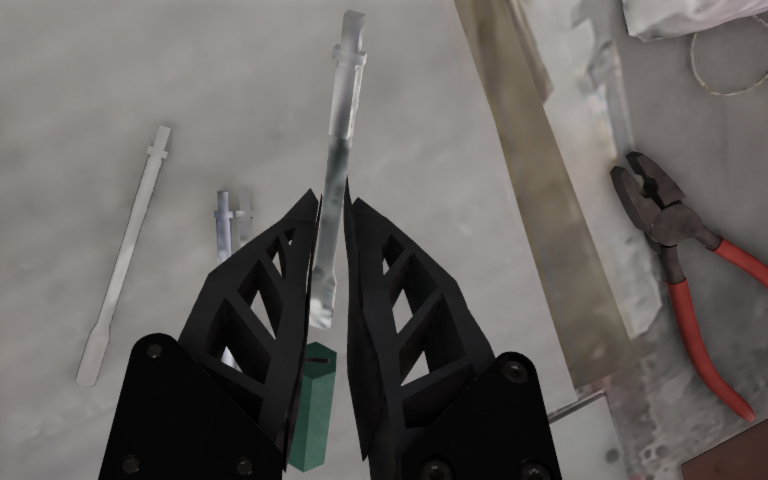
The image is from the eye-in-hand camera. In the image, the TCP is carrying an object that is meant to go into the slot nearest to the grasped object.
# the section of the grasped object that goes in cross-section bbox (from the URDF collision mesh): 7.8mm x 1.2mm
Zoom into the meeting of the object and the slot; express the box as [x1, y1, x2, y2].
[240, 220, 440, 420]
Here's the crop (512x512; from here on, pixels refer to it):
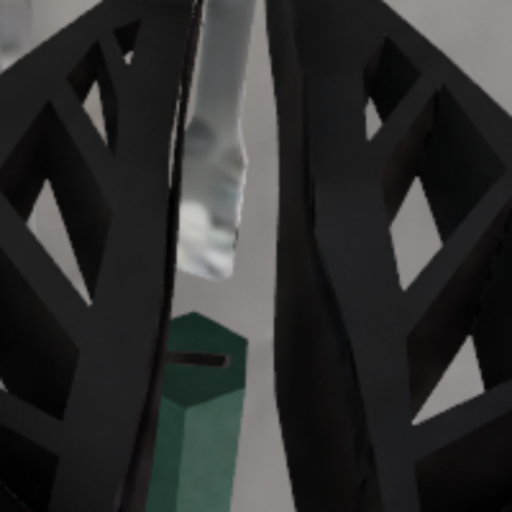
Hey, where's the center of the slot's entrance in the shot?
(190, 358)
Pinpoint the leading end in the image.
(197, 273)
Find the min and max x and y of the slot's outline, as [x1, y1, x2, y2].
[155, 349, 225, 366]
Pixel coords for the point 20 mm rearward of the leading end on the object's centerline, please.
(213, 147)
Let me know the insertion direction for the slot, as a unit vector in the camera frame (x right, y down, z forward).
[-0.13, 0.78, 0.62]
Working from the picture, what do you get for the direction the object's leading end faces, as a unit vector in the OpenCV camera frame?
[-0.15, 0.75, 0.64]
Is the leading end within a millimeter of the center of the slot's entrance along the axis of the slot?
no
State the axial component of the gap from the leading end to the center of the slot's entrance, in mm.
19.2
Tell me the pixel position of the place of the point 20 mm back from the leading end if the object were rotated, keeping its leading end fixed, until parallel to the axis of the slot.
(209, 143)
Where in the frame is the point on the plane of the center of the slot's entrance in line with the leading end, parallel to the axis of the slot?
(186, 383)
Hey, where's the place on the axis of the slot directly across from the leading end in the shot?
(201, 248)
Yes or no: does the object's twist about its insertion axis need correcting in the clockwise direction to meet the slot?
No
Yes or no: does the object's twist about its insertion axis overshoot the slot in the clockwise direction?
Yes
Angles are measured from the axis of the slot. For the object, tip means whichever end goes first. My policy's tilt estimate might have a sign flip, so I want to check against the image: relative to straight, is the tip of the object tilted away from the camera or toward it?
The tip is tilted away from the camera.
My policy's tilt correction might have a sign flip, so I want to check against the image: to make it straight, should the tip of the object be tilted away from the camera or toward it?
The tip should be tilted toward the camera.
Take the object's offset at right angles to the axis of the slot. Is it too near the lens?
Yes
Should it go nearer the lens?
No
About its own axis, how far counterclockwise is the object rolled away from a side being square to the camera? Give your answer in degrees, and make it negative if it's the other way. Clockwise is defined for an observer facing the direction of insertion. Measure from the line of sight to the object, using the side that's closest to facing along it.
-15.5
